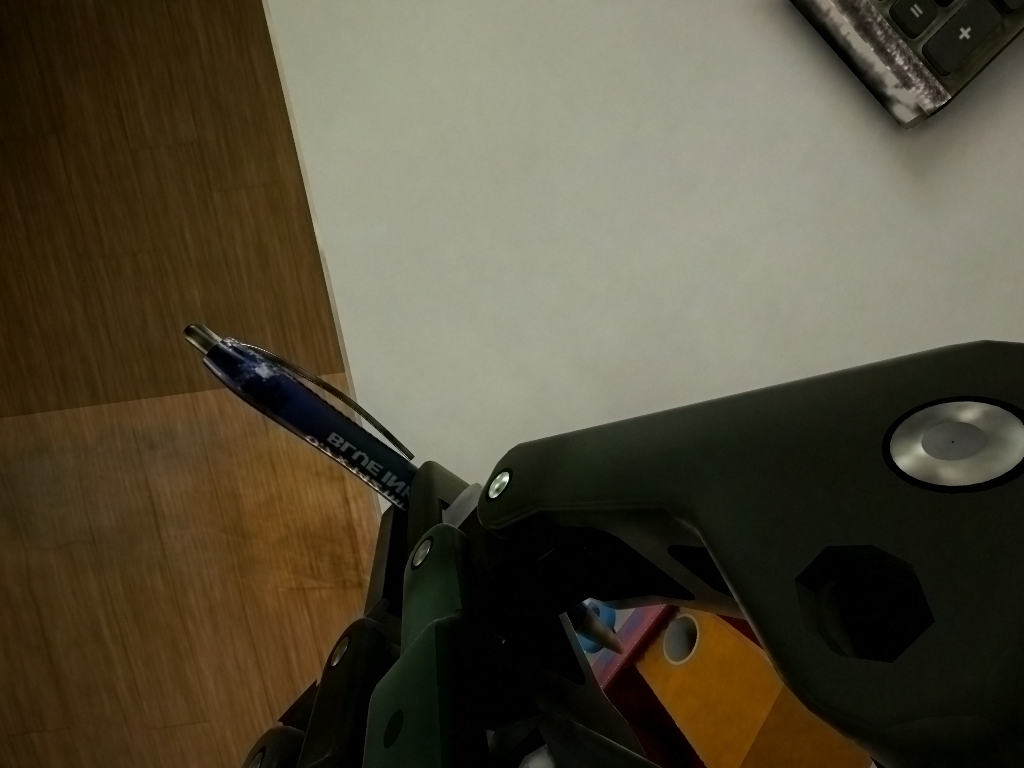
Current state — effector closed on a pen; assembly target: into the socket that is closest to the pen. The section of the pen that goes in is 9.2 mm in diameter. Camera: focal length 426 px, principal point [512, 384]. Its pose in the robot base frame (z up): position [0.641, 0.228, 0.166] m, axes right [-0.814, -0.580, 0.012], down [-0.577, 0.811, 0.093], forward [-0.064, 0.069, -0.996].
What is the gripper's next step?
Swing the pen's back end 2.9 degrees toward the bottom of the picture and 7.8 degrees further from the camera, pivoting on its leading end. Move the pen 1.21 cm toward the top of the picture and 0.28 cm further from the camera. Then guide it straight in.
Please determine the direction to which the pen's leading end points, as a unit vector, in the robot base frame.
[-0.99, 0.10, -0.11]
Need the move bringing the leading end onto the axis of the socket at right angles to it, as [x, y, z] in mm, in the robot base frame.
[0.0, -10.2, -7.1]
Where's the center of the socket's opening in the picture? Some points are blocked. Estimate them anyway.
[680, 638]
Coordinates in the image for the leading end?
[623, 650]
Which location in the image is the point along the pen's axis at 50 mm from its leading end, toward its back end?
[494, 553]
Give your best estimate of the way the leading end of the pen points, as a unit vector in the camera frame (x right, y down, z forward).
[0.75, 0.64, 0.18]
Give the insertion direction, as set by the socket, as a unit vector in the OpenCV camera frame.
[0.81, 0.58, 0.06]
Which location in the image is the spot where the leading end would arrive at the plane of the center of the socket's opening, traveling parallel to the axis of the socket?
[669, 681]
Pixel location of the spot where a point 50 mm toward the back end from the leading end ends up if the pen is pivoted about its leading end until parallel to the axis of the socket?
[483, 556]
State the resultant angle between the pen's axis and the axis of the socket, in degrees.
8.3 degrees
